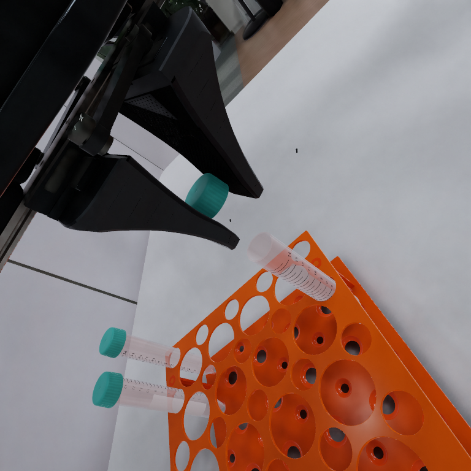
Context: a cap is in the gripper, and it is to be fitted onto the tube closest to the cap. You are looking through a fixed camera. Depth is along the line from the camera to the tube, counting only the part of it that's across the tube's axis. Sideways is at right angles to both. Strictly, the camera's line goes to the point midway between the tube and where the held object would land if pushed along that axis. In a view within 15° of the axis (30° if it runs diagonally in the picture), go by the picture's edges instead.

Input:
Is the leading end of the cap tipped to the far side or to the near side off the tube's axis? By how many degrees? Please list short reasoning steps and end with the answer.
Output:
If it were straight, the cap would be seen about 63° from end-on
It's seen about 68° from end-on
Its rear end leans 68 - 63 = 5° to the far side, so its leading end points to the near side
So: Near side, 5°

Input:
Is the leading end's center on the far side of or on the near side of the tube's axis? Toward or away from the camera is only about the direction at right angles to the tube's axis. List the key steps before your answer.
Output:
Leading end at (214, 202), tube at (259, 246)
Gap along the axis ≈ 29.6 mm
Pushed straight on, it lands at (255, 231)
Its miss has a component of 12.1 px to the far side
Scale that way ≈ 1.19 px/mm
Offset = 12.1 / 1.19 = 10.2 mm
So: Far side
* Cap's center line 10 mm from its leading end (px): (197, 191)
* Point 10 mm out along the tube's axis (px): (246, 237)
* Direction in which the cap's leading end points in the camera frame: [0.74, 0.46, 0.49]
